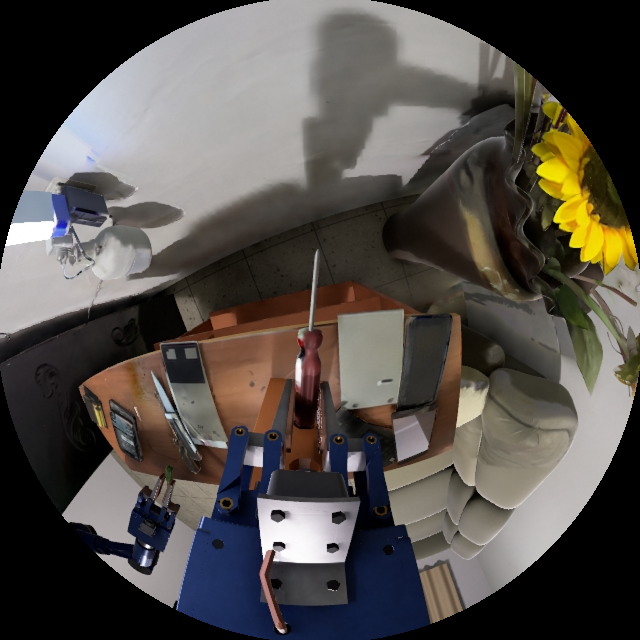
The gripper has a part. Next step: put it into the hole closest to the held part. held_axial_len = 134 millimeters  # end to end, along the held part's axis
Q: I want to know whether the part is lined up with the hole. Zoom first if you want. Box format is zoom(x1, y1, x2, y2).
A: zoom(260, 350, 390, 480)
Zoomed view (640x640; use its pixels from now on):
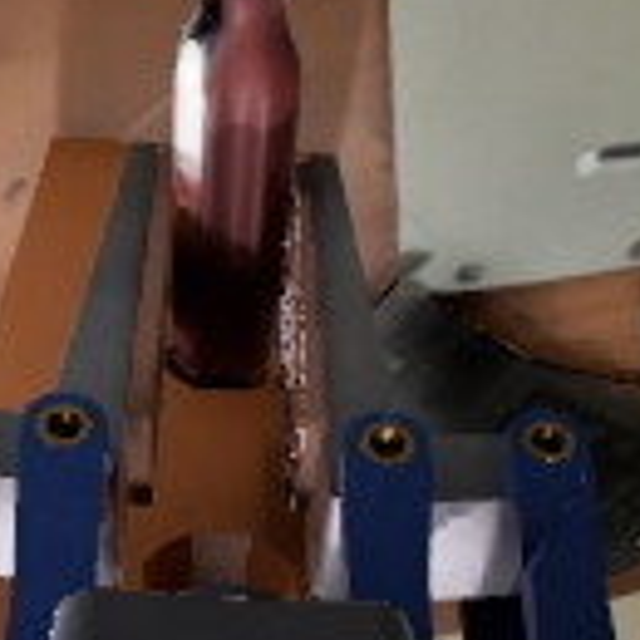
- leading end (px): (222, 344)
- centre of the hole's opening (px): (224, 349)
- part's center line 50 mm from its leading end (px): (238, 108)
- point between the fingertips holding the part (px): (230, 214)
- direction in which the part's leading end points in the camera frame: [-0.08, 0.93, 0.35]
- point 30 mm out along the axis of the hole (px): (232, 211)
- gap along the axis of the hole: 4.6 mm
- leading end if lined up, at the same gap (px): (225, 329)
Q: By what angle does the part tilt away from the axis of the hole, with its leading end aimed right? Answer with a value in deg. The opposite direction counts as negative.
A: -0.5
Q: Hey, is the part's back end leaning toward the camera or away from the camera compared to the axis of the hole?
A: toward
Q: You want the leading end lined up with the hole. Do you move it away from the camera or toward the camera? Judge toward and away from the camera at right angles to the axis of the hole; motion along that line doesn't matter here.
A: away
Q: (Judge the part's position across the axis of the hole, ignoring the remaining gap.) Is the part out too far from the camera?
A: No
